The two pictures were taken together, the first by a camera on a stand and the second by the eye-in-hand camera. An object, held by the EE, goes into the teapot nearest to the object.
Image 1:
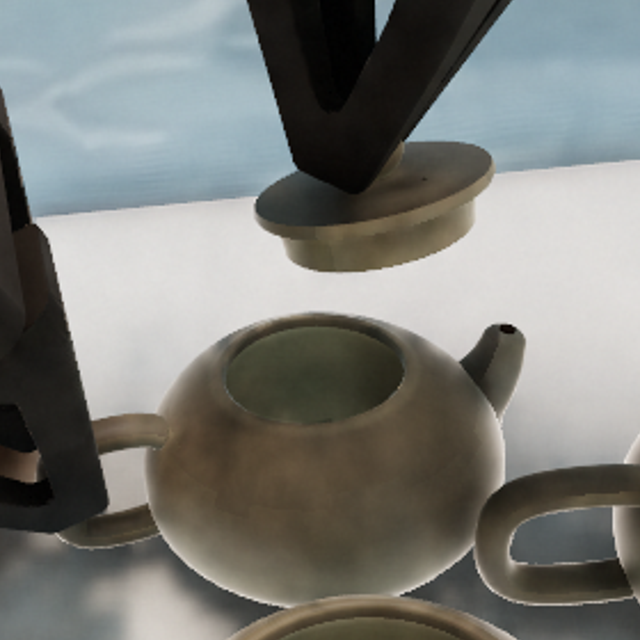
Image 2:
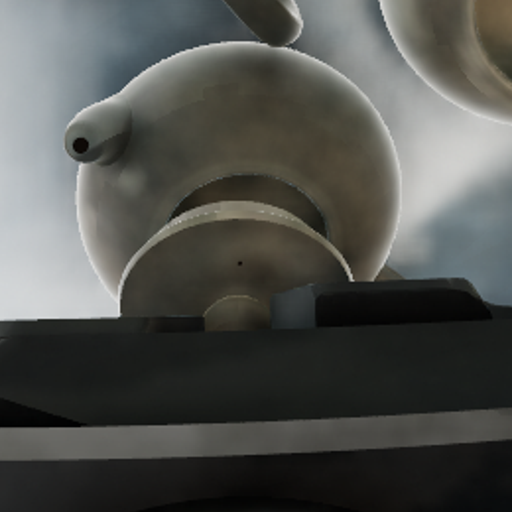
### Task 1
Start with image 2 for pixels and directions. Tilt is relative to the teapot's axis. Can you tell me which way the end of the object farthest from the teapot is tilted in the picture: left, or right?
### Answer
Left
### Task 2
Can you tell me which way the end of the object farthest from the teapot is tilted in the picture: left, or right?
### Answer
Left
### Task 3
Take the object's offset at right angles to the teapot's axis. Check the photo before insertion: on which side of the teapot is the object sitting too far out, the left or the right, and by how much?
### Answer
The left, 2.6 mm
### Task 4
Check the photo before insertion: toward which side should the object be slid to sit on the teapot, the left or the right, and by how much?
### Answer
The right, 2.6 mm
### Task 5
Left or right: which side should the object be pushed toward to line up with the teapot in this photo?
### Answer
right
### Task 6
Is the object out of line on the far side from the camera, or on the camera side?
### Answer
On the camera side, 16.0 mm.
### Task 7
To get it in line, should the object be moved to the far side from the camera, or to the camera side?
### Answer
To the far side from the camera, 16.0 mm.
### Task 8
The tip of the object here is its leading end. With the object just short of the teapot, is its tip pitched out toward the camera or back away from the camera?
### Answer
Out toward the camera
